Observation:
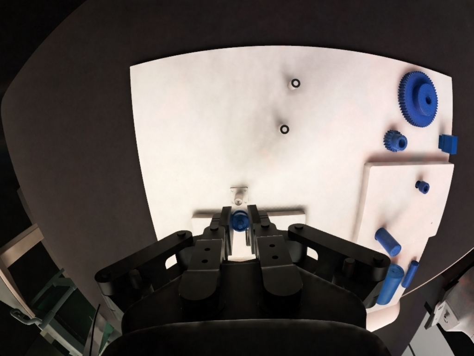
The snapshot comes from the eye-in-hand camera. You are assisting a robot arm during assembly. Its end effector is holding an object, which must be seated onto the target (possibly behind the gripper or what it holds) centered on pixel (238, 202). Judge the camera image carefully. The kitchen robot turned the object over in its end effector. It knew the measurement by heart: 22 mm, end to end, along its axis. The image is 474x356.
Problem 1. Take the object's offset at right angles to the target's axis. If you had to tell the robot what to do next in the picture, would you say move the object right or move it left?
I'd say move it left.
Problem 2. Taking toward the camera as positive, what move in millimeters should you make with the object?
1.9 mm
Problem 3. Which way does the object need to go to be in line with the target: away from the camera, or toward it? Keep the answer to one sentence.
It needs to go toward the camera.
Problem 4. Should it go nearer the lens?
Yes
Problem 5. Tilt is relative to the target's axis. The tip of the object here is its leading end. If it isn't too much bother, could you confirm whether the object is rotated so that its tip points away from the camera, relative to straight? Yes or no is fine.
Yes
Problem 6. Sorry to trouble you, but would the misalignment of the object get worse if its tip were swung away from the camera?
Yes
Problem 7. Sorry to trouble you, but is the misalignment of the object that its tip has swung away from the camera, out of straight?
Yes
